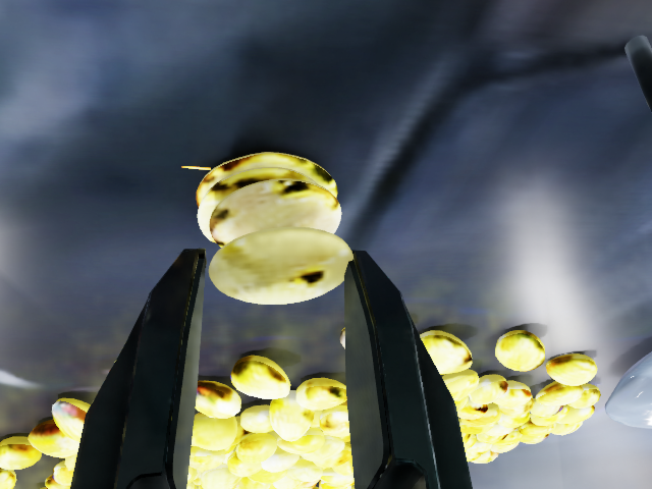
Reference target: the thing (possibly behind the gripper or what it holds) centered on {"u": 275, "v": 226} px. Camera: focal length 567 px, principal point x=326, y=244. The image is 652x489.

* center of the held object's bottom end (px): x=281, y=261
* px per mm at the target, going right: 3.9
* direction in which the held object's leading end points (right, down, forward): [-0.13, -0.85, 0.51]
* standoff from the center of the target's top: 14.7 mm
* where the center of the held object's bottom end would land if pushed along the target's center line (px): x=275, y=209
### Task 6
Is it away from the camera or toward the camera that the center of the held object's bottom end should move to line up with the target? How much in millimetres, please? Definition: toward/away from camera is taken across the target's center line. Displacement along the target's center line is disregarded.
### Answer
away, 7.3 mm
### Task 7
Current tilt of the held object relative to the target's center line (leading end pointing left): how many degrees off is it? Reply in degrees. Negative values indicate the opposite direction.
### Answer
-1
